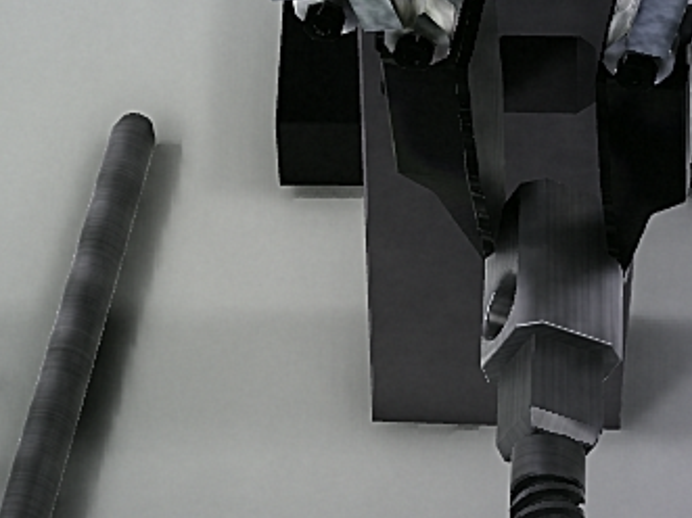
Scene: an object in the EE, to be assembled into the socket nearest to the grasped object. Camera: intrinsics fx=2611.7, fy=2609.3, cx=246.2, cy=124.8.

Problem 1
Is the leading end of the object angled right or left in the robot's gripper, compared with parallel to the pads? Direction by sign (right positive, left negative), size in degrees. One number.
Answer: -9

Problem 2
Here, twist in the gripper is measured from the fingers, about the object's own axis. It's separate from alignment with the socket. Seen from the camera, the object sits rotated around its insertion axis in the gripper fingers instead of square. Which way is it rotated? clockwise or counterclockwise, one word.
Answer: clockwise

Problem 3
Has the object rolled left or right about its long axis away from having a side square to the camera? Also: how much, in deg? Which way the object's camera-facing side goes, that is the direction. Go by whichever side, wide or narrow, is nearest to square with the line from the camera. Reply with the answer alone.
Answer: Right, 26°

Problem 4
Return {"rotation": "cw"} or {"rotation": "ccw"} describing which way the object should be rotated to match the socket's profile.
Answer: {"rotation": "ccw"}

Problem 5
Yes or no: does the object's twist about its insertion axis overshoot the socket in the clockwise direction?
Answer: Yes

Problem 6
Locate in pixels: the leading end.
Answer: (554, 220)

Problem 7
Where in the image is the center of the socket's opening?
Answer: (540, 74)

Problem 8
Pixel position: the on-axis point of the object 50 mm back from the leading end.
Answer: (547, 480)

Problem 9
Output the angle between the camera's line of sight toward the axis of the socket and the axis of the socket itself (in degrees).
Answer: 47°

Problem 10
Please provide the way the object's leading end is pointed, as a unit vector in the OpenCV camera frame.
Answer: [0.10, -0.74, 0.66]

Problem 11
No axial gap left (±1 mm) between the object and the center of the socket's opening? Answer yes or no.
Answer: No

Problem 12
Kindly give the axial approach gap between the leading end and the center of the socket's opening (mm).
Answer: 32.0 mm

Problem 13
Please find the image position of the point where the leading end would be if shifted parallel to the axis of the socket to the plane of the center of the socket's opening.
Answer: (555, 75)

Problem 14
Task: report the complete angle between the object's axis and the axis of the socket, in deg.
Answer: 1°
